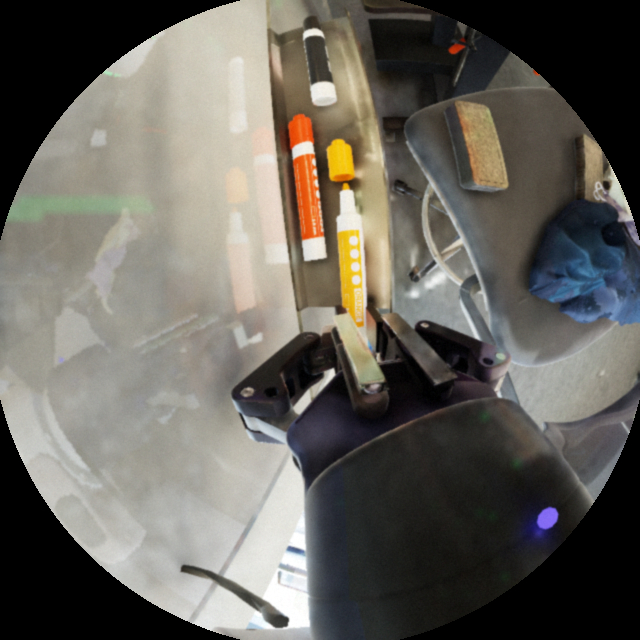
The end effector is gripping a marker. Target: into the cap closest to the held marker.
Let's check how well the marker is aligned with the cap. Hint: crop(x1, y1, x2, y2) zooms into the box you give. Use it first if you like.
crop(300, 140, 400, 240)
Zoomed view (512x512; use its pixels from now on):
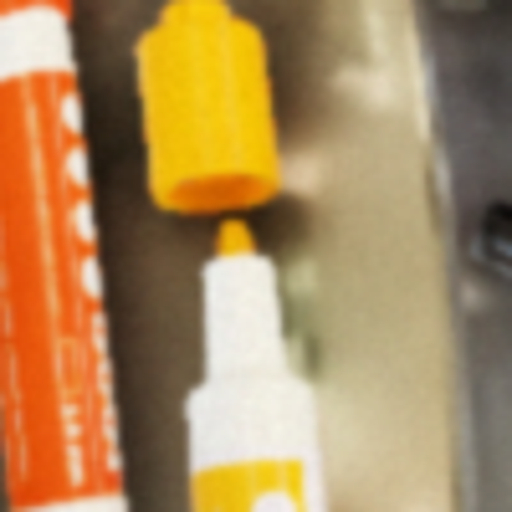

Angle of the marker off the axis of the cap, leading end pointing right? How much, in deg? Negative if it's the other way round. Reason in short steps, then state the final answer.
Leading end at [233, 223]
30 mm back along its center line: [256, 427]
If it were straight, that would be at [256, 430]
The difference has a component of 0.1 px right
At about 7.45 px/mm, that's 0.1 / 7.45 = 0.0 mm
Its tail end leans asin(0.0 / 30) = 0° that way
Answer: 0

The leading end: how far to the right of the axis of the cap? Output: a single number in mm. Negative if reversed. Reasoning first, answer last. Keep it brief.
Leading end at [233, 223], cap at [217, 193]
Gap along the axis ≈ 5.8 mm
Pushed straight in, it lands at [228, 185]
Its miss has a component of 12.4 px right
Scale that way ≈ 7.25 px/mm
Offset = 12.4 / 7.25 = 1.7 mm
Answer: +1.7

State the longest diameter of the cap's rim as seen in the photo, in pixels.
99

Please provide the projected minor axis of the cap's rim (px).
30

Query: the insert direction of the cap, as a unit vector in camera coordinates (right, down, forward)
[-0.10, -0.95, -0.29]

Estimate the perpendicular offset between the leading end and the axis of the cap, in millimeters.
3.6
